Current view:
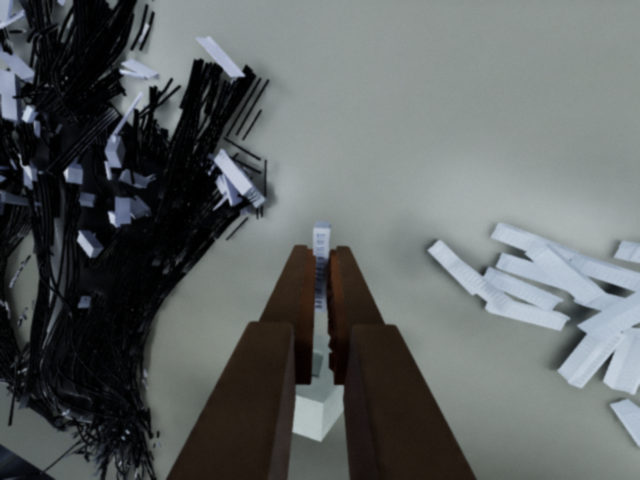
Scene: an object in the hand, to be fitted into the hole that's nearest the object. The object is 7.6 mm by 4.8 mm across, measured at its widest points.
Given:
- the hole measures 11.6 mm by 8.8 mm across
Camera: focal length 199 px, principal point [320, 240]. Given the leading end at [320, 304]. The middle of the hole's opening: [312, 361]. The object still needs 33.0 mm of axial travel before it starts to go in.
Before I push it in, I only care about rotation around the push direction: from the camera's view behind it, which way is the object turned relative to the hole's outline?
Counterclockwise

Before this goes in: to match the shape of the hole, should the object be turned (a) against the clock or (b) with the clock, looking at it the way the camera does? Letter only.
b

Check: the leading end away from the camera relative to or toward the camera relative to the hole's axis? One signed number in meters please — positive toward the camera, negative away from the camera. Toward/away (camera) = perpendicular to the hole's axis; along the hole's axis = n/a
0.0005

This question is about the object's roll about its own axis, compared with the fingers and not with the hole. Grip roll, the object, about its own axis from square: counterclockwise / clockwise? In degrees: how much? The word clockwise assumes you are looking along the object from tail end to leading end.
clockwise, 6 degrees

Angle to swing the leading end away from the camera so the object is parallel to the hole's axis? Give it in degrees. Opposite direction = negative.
1
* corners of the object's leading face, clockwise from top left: [314, 297], [327, 298], [325, 313], [311, 311]
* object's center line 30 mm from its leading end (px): [322, 227]
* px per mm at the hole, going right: 2.3
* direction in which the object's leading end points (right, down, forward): [-0.03, 0.91, 0.41]
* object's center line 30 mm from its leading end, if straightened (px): [322, 228]
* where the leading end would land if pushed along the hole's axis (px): [318, 362]
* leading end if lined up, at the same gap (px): [312, 303]
